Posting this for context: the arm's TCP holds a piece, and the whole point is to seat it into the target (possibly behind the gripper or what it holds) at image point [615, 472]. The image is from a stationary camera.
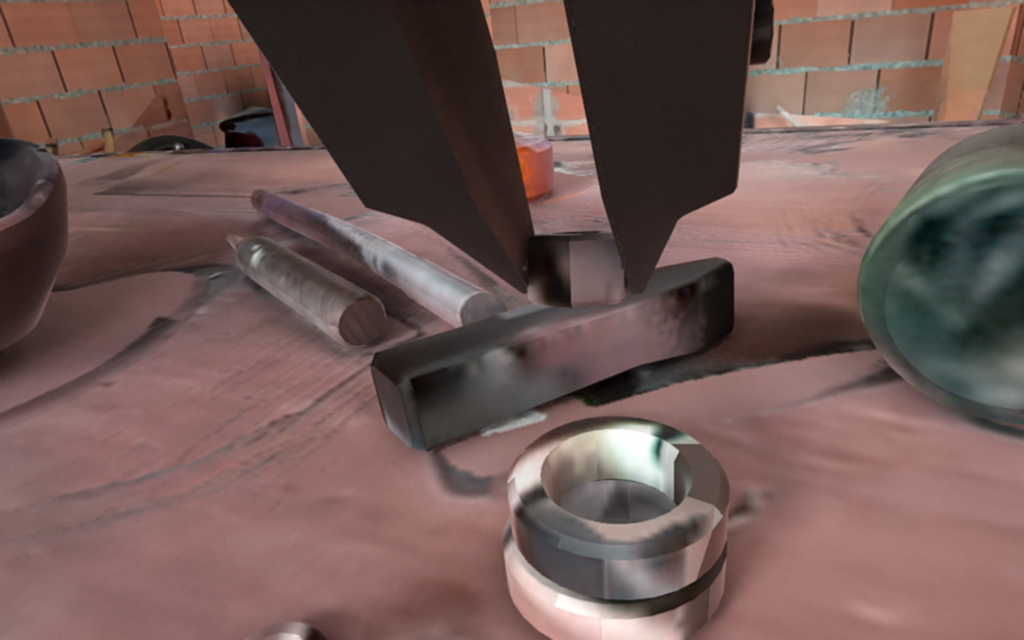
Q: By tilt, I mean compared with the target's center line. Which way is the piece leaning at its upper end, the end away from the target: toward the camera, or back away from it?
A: Back away from it
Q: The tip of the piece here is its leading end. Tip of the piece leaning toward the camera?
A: Yes
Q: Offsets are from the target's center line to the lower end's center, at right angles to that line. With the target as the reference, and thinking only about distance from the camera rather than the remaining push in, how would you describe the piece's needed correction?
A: Further from the camera
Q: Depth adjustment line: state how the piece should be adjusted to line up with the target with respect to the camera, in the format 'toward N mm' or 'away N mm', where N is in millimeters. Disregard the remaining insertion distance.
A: away 3.1 mm
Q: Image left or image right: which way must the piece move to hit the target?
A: Image right
